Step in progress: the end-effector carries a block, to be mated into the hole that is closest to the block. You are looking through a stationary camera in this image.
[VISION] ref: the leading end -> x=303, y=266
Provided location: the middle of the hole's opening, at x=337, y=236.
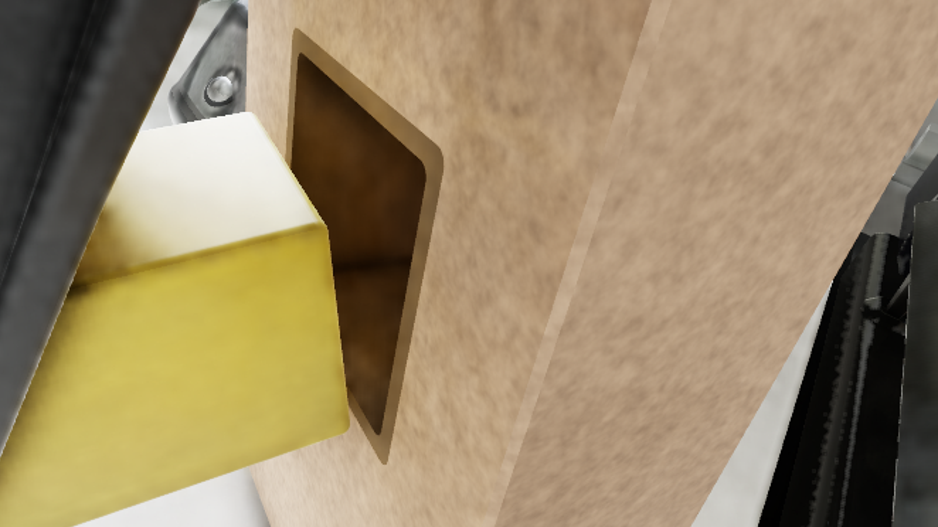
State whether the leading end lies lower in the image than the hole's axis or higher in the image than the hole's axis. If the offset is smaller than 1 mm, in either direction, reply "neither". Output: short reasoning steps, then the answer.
Leading end at x=303, y=266, hole at x=337, y=236
Gap along the axis ≈ 3.0 mm
Pushed straight in, it lands at x=328, y=262
Its miss has a component of 25.2 px toward the bottom of the picture
Scale that way ≈ 9.04 px/mm
Offset = 25.2 / 9.04 = 2.8 mm
Answer: lower

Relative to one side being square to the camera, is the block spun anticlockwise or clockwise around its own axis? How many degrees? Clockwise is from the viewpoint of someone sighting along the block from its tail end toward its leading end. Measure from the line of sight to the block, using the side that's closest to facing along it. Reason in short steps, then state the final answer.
Across its leading end, its midline runs from x=287, y=156 to x=315, y=354
Square to the camera, that would run from x=271, y=148 to x=334, y=381
So it's rolled about 36° clockwise
Answer: 36° clockwise

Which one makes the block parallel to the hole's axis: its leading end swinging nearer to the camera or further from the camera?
further

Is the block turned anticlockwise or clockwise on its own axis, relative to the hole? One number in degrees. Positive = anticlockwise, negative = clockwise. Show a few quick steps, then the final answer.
Across its leading end, its midline runs from x=287, y=156 to x=315, y=354
Matched to the hole, that would run from x=287, y=157 to x=315, y=354
So it's rolled about 0°
Answer: 0

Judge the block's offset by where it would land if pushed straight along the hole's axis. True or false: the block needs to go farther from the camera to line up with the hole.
False

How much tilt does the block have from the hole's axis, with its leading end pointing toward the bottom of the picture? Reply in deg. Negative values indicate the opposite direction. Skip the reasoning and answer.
-8

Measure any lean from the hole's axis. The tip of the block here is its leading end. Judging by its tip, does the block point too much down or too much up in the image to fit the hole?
up
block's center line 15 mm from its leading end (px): x=164, y=302
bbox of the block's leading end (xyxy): [254, 106, 354, 435]
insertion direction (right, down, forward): [0.89, -0.13, 0.45]
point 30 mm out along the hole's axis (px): x=22, y=270
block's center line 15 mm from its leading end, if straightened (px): x=162, y=283
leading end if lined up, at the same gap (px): x=310, y=239
